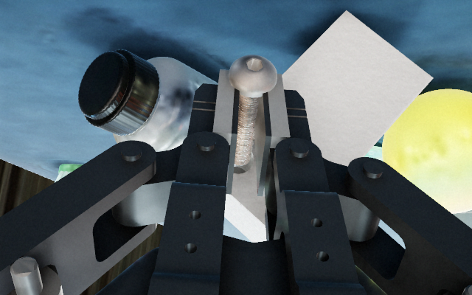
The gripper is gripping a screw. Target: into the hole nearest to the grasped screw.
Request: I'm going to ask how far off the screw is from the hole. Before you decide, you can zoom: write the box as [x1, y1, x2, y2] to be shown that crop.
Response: [180, 100, 280, 200]
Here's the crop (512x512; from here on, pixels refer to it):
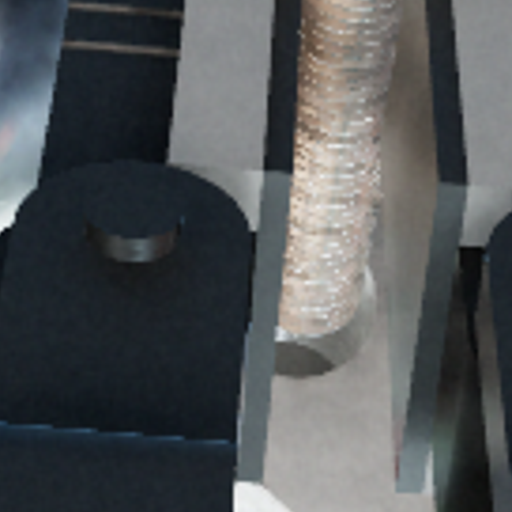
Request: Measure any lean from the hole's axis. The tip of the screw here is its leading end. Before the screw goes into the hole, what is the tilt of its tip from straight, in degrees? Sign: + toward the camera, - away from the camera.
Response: +14°
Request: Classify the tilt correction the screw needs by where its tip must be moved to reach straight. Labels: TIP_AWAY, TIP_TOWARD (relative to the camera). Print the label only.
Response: TIP_AWAY
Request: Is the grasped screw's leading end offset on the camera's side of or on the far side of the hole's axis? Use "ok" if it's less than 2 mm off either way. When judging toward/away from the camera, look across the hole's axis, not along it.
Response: ok
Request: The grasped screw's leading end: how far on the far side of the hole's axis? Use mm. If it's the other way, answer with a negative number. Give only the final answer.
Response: 0
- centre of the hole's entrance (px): (298, 301)
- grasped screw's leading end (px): (307, 298)
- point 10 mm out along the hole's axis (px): (304, 260)
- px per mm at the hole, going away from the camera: 12.7
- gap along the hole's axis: 2 mm
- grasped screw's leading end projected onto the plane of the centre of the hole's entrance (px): (306, 306)
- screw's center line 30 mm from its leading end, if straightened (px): (330, 162)
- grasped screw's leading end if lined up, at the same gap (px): (299, 293)
